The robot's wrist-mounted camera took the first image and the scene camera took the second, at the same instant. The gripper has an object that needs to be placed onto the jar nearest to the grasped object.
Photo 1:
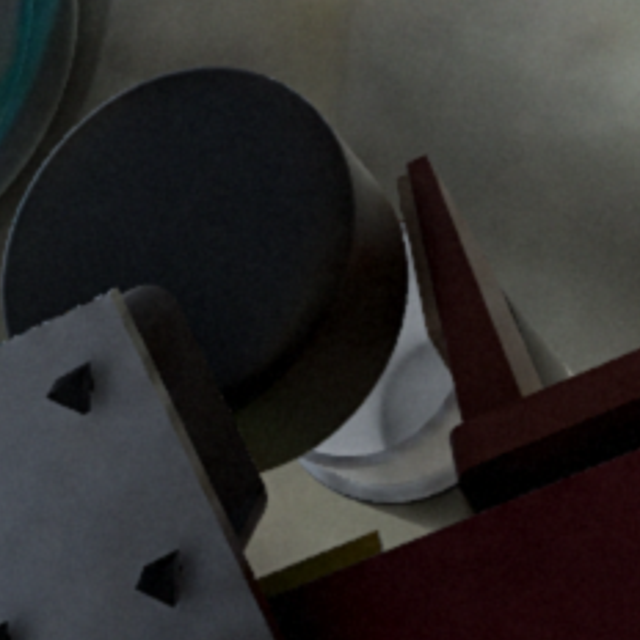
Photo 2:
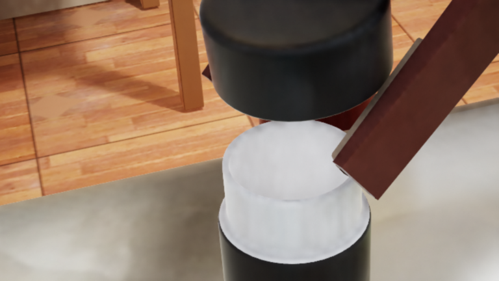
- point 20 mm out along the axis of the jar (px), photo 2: (289, 102)
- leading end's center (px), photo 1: (239, 295)
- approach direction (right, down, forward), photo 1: [0.40, 0.43, 0.81]
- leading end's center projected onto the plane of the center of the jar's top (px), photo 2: (305, 163)
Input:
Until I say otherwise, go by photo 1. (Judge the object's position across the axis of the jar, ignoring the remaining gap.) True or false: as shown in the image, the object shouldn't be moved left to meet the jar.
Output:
True
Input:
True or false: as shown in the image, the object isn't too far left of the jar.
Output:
False
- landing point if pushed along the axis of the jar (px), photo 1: (324, 351)
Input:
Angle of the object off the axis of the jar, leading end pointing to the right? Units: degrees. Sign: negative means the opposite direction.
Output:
2
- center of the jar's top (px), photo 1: (348, 334)
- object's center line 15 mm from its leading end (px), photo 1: (190, 255)
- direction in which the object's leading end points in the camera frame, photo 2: [0.14, 0.76, 0.63]
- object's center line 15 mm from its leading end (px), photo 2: (295, 19)
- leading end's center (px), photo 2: (301, 65)
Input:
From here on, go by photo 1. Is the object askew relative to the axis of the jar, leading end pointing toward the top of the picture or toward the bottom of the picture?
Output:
down
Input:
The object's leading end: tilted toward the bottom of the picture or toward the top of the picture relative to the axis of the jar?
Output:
down
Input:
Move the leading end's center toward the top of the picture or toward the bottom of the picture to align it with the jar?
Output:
up
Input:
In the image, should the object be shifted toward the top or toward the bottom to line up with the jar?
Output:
Toward the top
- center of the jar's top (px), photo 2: (291, 157)
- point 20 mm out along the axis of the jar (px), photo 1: (304, 302)
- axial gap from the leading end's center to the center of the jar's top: 34 mm
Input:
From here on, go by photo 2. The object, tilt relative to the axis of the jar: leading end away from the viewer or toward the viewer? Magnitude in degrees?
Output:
4° away
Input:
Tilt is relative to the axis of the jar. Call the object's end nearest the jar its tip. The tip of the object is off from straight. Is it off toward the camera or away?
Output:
away
